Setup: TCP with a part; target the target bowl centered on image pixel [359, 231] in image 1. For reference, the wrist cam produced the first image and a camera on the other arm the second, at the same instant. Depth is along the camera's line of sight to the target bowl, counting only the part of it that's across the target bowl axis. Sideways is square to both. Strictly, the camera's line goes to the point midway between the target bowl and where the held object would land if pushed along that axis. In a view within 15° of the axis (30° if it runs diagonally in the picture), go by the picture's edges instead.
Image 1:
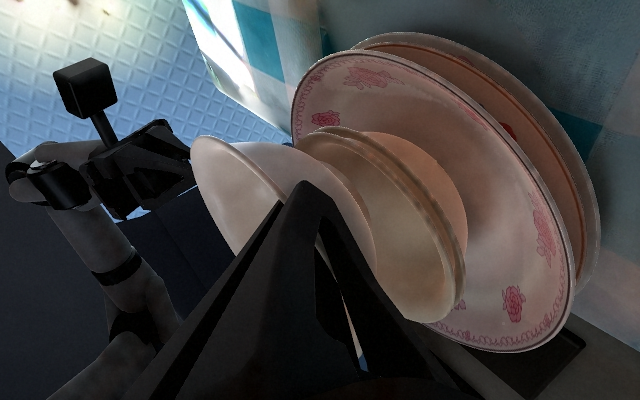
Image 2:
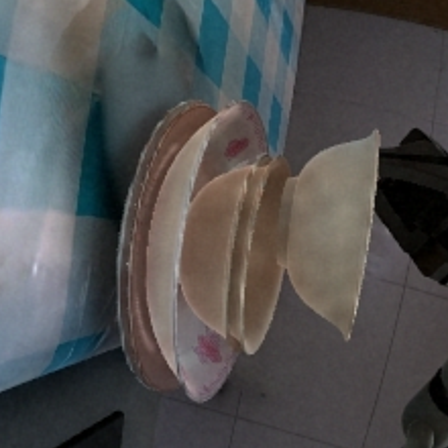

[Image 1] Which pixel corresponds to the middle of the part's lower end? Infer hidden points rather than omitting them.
[335, 203]

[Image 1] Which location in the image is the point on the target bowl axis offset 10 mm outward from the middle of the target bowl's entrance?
[345, 242]

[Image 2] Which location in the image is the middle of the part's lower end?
[284, 221]

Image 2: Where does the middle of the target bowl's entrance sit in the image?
[270, 254]

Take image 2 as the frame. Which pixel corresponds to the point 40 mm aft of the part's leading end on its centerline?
[358, 234]

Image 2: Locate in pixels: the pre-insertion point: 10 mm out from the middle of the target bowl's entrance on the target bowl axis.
[287, 258]

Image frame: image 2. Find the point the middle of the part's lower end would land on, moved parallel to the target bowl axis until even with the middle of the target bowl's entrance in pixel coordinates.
[273, 219]

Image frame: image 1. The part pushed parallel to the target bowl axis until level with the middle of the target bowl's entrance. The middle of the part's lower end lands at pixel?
[344, 196]

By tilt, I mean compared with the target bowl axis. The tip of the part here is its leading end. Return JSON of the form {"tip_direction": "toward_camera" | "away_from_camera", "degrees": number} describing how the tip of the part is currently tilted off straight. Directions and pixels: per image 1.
{"tip_direction": "away_from_camera", "degrees": 3}

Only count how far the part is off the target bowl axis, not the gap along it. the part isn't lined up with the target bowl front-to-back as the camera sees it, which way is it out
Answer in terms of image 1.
forward, toward the camera
